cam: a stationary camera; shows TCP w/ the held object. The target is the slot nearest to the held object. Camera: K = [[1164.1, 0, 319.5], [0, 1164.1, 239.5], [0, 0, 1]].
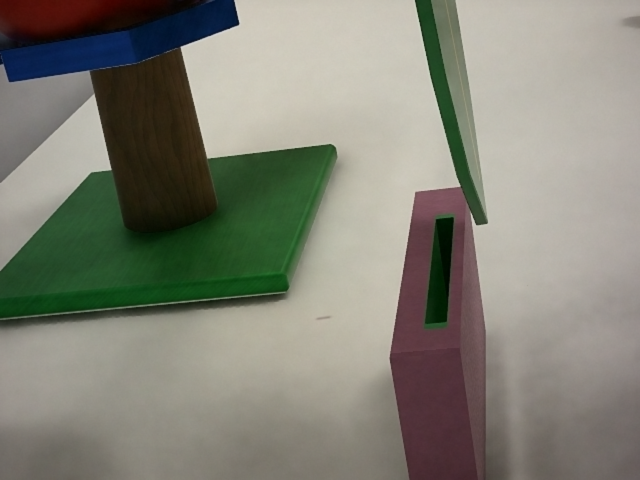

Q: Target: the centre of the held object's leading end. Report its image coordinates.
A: (482, 224)
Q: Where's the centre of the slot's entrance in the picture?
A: (440, 265)
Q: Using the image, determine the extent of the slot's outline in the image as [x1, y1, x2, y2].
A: [424, 217, 453, 324]
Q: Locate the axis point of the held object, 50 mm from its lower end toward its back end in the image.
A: (444, 27)
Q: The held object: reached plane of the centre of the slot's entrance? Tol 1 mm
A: Yes
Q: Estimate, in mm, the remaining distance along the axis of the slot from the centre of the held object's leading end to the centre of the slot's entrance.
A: 0 mm
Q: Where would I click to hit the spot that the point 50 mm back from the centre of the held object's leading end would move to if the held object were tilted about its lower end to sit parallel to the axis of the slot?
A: (456, 21)
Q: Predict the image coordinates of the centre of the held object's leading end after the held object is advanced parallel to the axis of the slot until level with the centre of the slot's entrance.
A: (482, 225)
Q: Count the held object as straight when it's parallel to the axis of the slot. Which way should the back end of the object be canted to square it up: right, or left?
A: It should be canted right.
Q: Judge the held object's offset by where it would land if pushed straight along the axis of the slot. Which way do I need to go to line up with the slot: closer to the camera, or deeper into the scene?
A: Closer to the camera.
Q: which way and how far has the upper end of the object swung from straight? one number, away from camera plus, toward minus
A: -4°
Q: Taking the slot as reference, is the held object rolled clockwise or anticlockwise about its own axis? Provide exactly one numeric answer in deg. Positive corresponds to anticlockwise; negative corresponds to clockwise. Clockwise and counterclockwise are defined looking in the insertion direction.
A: 0
